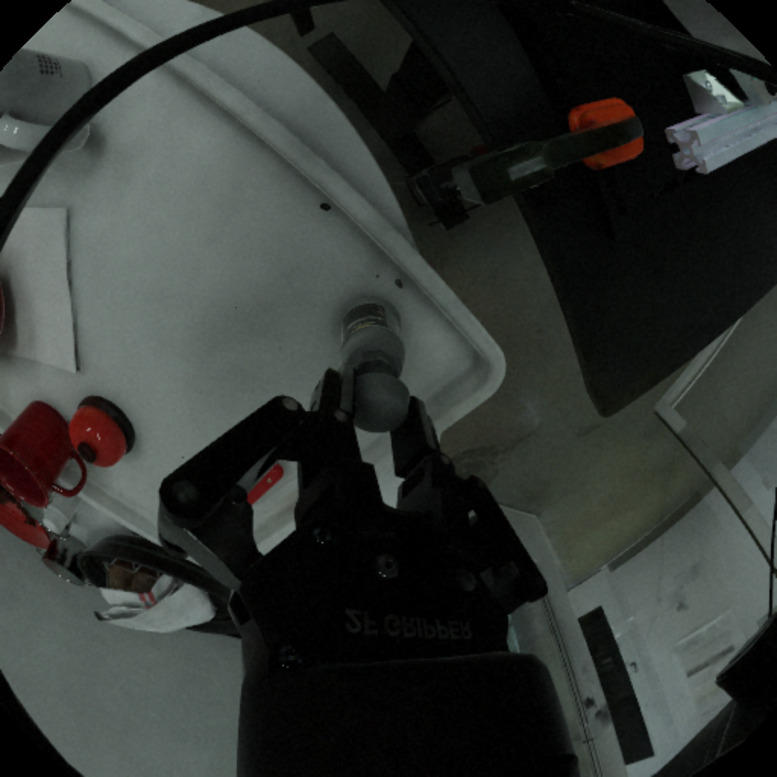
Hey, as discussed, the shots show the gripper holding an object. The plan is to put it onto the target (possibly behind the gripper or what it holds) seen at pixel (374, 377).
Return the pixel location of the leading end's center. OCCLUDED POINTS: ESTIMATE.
x=377, y=397

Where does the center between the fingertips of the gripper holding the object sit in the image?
x=372, y=396

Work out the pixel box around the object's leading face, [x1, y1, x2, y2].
[344, 372, 410, 418]

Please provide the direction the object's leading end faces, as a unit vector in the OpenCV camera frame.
[0.04, -0.70, 0.71]

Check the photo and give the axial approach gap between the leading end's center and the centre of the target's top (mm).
20.4 mm

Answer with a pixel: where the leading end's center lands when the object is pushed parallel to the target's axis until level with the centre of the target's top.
x=374, y=374

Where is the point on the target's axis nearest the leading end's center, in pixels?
x=377, y=400

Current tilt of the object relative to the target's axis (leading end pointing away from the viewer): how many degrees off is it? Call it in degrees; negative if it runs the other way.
-9.7

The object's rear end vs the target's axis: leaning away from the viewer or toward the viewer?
Away

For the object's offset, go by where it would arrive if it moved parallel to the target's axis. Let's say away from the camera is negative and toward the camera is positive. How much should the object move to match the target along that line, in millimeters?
-1.8 mm
